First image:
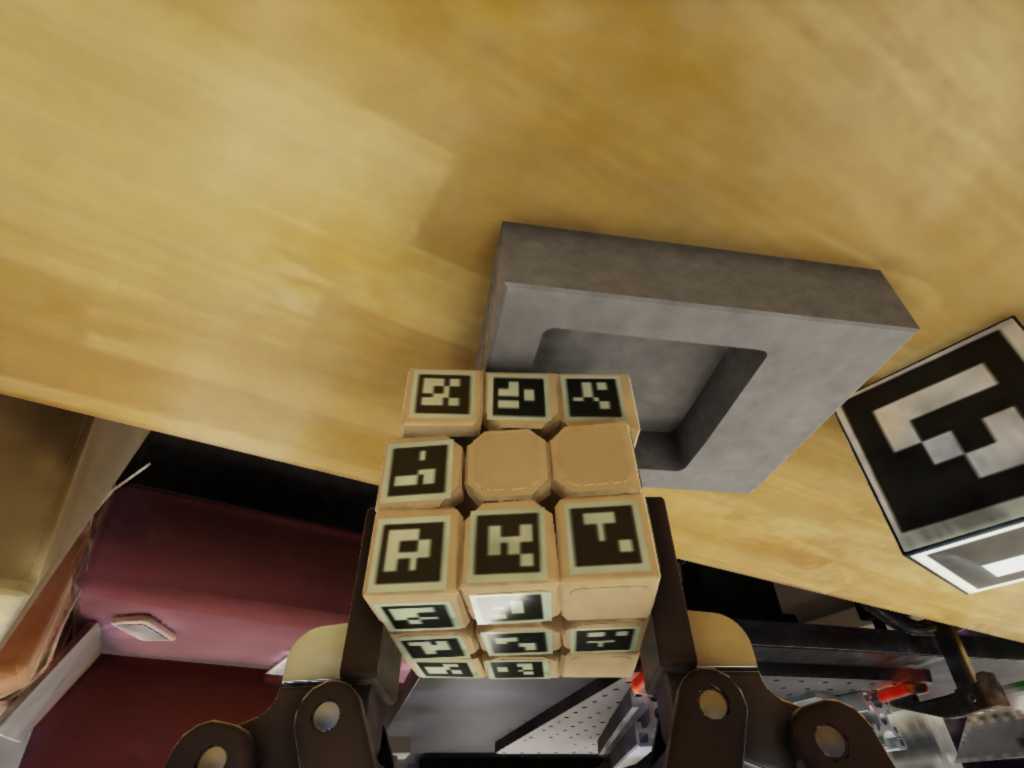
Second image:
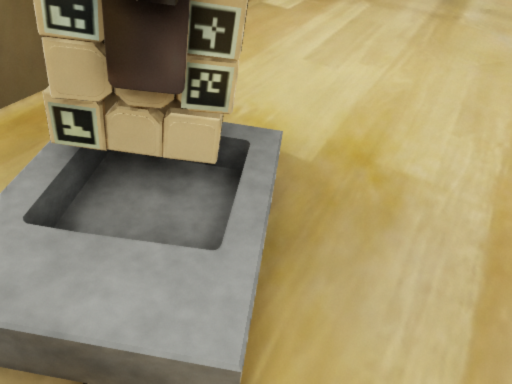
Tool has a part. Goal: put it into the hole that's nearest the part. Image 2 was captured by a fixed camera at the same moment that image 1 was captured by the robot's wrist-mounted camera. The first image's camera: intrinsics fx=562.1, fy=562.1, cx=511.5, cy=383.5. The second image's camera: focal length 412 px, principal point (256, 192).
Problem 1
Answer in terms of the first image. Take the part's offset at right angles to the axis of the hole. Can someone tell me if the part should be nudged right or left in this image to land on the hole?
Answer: It should be nudged right.
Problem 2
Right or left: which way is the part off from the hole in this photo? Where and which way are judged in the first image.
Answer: It's off to the left.
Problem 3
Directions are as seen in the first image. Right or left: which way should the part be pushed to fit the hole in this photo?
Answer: It should be pushed to the right.
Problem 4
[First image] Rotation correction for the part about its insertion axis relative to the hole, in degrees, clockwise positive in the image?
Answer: +7
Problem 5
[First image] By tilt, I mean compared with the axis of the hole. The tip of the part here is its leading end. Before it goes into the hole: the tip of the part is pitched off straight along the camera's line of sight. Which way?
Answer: Away from the lens
